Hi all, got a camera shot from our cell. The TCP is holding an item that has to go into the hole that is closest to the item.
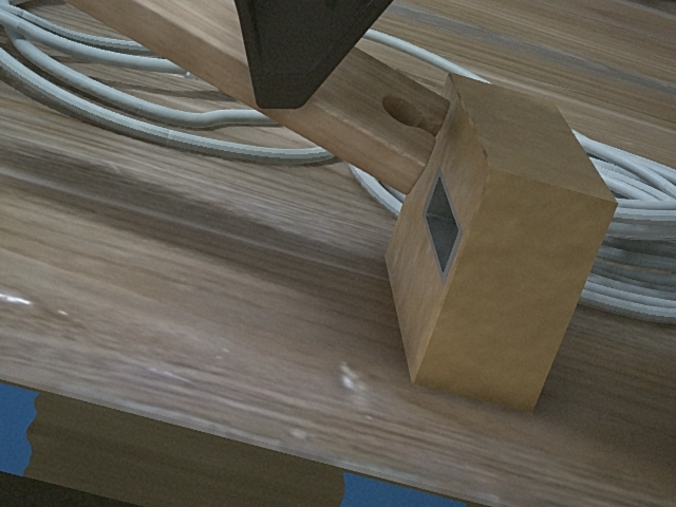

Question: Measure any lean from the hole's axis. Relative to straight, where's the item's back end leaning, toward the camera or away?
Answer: It's leaning away from the camera.
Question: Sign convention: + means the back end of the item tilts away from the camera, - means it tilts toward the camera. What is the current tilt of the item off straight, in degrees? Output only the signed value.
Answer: +7
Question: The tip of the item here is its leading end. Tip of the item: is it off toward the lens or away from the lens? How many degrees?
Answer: Toward the lens, 7°
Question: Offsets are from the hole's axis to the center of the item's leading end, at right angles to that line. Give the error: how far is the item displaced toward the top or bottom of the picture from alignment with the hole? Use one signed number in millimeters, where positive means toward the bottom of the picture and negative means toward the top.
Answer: -18.6 mm
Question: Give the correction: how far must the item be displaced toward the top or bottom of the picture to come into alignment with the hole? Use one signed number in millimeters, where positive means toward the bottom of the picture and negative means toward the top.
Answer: +18.6 mm
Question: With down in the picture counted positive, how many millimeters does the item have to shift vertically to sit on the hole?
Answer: 18.6 mm
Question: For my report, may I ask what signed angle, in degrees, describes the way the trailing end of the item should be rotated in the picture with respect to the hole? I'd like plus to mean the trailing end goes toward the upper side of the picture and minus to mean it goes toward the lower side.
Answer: -14°
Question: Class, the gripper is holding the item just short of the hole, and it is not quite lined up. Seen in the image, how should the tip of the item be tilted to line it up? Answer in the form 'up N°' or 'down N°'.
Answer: up 14°
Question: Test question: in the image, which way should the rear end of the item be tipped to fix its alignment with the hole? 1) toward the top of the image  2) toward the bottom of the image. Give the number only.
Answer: 2
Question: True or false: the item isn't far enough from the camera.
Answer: False
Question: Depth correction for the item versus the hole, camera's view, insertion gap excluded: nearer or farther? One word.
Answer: nearer
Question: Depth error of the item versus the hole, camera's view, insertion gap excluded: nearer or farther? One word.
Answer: farther
